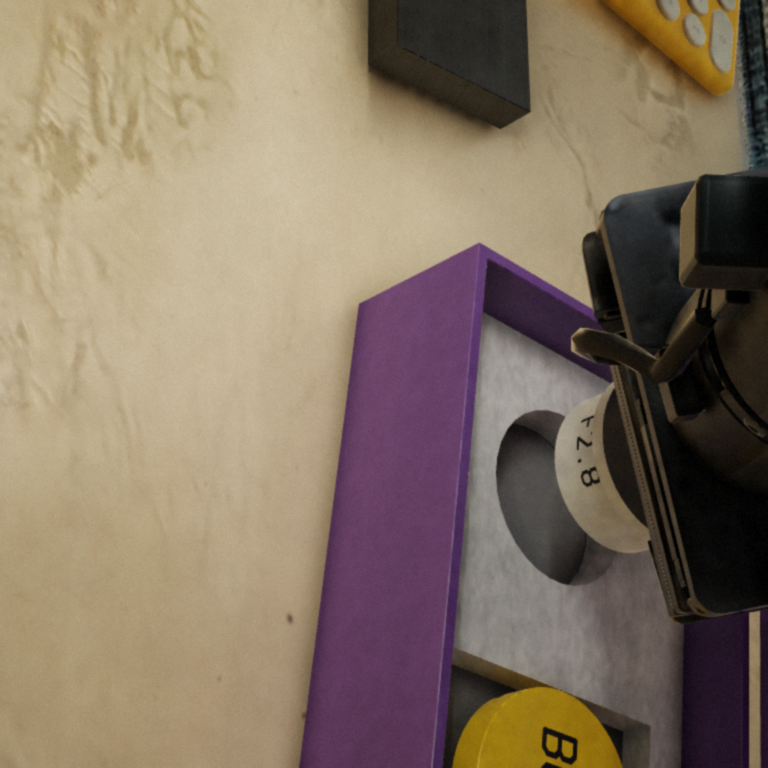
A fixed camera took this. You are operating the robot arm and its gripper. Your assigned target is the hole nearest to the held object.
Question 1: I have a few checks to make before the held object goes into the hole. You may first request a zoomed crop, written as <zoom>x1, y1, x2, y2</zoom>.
<zoom>390, 330, 680, 620</zoom>
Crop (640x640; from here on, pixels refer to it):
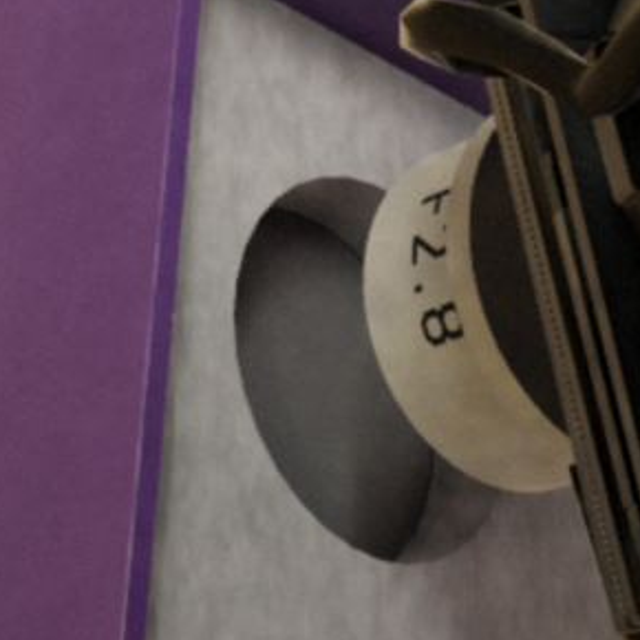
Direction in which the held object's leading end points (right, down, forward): [-0.55, 0.29, 0.78]
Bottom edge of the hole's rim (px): (443, 559)
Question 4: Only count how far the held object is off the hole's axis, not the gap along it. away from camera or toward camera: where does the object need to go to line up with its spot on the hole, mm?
away from camera, 4.4 mm
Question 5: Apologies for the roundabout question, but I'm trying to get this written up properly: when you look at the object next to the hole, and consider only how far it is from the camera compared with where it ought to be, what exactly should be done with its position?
Move it farther from the camera
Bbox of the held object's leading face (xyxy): [361, 149, 631, 492]
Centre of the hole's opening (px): (376, 367)
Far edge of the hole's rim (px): (494, 327)
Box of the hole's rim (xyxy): [234, 177, 509, 563]
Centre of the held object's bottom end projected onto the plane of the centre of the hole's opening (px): (355, 367)
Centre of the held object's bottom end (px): (499, 318)
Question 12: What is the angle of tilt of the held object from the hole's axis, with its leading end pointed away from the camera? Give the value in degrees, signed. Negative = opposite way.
7.7
